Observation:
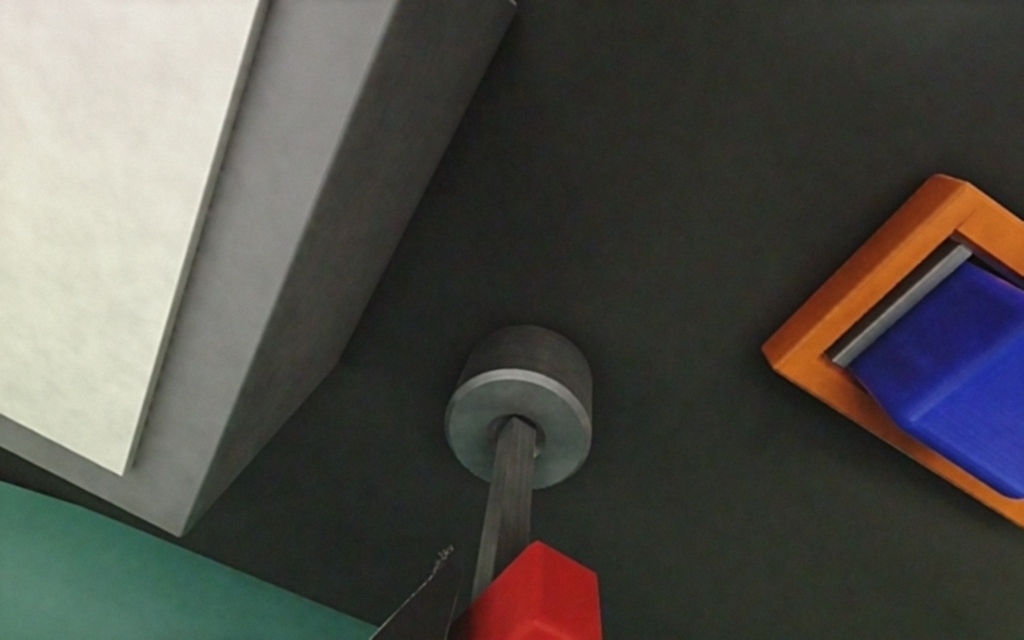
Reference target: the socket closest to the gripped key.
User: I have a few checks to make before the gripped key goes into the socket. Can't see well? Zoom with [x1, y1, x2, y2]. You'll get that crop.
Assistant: [430, 380, 590, 540]
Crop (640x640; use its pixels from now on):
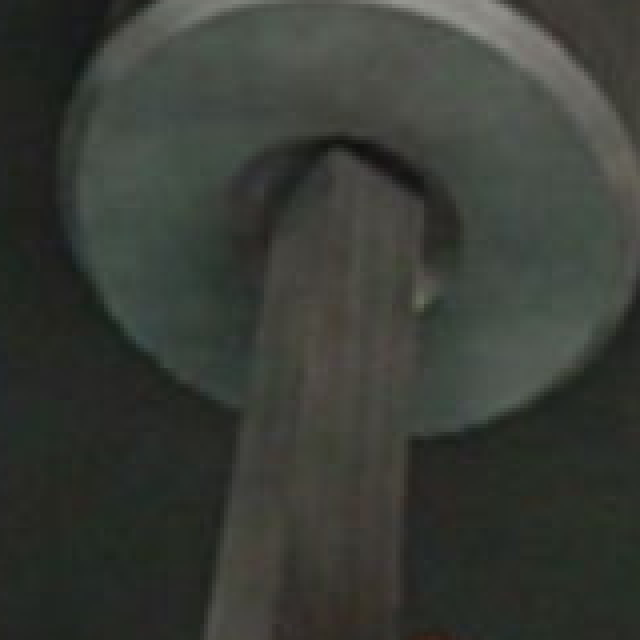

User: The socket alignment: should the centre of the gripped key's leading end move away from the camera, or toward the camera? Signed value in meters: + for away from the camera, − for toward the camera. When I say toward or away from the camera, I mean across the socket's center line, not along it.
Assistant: 0.0043

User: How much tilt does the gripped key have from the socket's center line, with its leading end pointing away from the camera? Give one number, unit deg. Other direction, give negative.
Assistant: 2

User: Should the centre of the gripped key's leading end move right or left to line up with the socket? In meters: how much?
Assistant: left, 0.0002 m
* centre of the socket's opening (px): (342, 229)
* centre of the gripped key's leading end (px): (350, 205)
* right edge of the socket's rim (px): (452, 255)
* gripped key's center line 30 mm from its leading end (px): (313, 515)
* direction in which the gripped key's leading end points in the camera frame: [0.08, -0.40, 0.91]
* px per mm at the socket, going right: 13.7
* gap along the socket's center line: 0.0024 m
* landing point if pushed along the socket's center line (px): (355, 184)
